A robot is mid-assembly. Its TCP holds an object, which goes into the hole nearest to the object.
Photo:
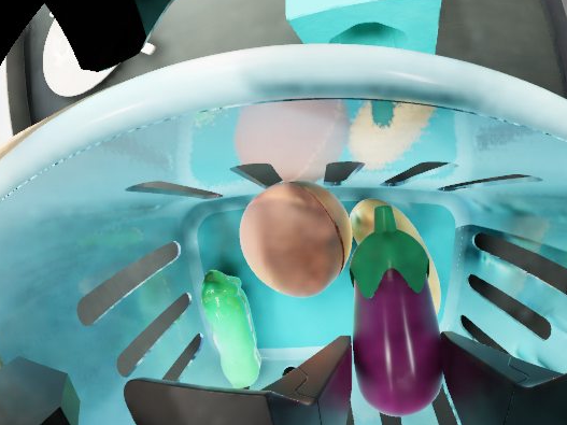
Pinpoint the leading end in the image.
(382, 205)
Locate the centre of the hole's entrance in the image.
(368, 44)
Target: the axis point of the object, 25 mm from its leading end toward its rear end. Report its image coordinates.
(390, 277)
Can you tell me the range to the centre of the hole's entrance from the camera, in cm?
12.3 cm
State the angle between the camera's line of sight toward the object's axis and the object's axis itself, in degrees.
88.2
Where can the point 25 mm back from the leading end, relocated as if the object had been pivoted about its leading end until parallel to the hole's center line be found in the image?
(390, 277)
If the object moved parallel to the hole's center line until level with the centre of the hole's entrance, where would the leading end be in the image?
(361, 43)
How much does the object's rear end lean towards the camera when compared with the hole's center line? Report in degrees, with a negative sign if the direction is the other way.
-1.1
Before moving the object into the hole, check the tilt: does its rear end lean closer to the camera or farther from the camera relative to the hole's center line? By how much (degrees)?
1.1° farther
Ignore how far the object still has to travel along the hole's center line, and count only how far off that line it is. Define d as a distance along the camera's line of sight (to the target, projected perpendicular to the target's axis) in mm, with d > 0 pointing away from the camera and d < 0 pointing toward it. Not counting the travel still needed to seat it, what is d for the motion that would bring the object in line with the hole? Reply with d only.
1.7
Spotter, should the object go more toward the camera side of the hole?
No
